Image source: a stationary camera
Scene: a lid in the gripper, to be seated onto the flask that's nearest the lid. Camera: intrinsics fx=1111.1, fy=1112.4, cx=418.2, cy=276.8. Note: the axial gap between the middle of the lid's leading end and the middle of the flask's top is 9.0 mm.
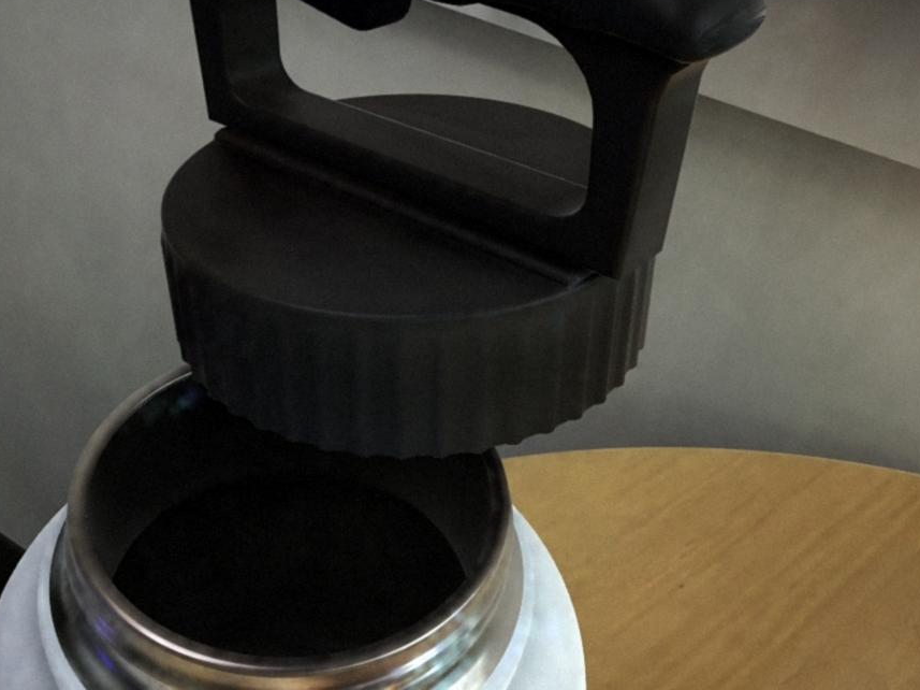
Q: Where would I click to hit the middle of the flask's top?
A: [292, 480]
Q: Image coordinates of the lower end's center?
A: [412, 309]
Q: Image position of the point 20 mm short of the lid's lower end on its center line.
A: [410, 187]
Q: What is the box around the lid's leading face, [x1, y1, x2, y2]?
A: [179, 202, 646, 460]
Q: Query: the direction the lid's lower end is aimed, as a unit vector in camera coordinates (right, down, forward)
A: [0.01, 0.86, 0.52]
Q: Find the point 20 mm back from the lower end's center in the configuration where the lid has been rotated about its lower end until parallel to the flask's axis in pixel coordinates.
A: [423, 195]
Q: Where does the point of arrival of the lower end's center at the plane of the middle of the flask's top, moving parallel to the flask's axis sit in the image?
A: [407, 355]
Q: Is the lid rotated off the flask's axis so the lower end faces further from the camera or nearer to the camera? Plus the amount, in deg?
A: 6 degrees nearer
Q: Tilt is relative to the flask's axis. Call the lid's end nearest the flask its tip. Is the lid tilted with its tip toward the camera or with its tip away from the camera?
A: It's tilted 6° with its tip toward the camera.
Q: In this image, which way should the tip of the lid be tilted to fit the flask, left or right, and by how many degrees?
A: Left, 5 degrees
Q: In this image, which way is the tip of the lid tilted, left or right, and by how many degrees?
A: Right, 5 degrees
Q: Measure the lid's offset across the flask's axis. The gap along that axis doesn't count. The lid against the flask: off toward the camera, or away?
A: away
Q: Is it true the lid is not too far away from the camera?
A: No
